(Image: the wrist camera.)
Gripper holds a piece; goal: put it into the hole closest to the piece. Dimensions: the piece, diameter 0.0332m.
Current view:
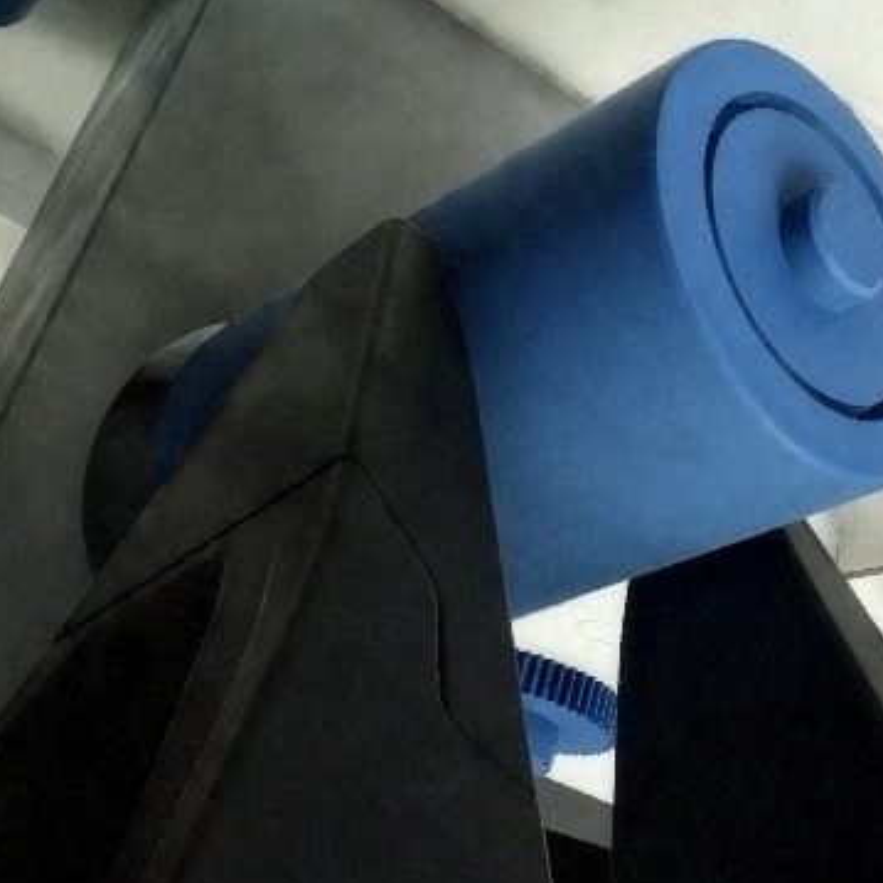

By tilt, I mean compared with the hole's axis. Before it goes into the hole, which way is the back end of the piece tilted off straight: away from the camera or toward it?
The back end is tilted 12.2° away from the camera.

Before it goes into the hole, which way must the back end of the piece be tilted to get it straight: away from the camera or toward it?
The back end must be tilted 12.2° toward the camera.

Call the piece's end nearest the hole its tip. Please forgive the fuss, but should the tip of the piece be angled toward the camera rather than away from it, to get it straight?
No

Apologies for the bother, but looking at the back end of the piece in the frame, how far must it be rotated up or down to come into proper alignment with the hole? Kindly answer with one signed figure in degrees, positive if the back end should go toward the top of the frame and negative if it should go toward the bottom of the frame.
-3.0°

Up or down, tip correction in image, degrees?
Up 3.0°
